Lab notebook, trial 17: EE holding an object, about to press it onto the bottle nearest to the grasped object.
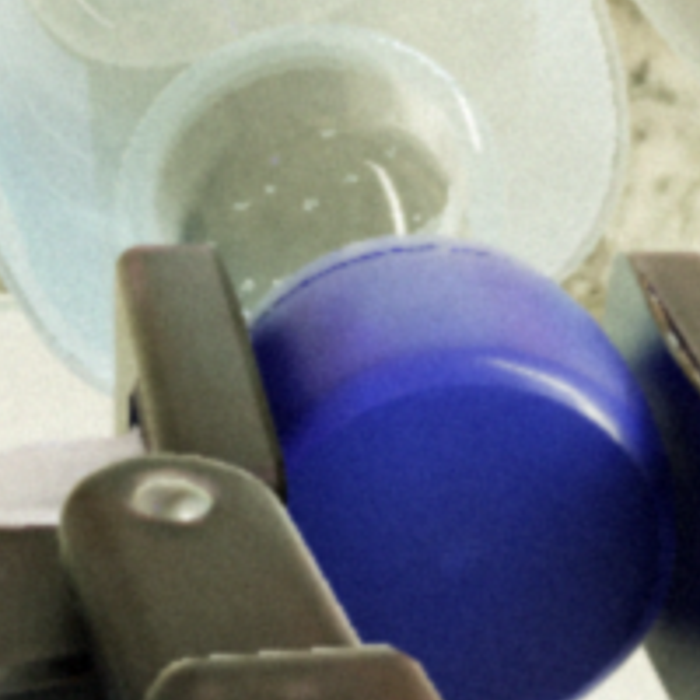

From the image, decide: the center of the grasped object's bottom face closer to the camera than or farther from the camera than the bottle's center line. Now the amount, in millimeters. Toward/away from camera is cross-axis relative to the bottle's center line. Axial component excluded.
Farther, 2.3 mm
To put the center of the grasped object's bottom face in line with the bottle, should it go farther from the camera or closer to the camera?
Closer
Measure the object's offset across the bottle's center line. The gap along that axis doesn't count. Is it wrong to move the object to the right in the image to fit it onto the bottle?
Yes
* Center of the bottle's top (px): x=336, y=299
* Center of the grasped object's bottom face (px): x=405, y=411
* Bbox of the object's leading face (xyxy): [206, 228, 605, 582]
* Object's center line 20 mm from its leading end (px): x=453, y=551
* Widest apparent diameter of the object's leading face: 404 px
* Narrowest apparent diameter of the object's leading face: 351 px
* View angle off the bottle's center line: 24.9 degrees
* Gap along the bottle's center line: 16.7 mm
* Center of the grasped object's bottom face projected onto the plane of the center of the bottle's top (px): x=374, y=316
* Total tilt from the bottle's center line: 0.5 degrees
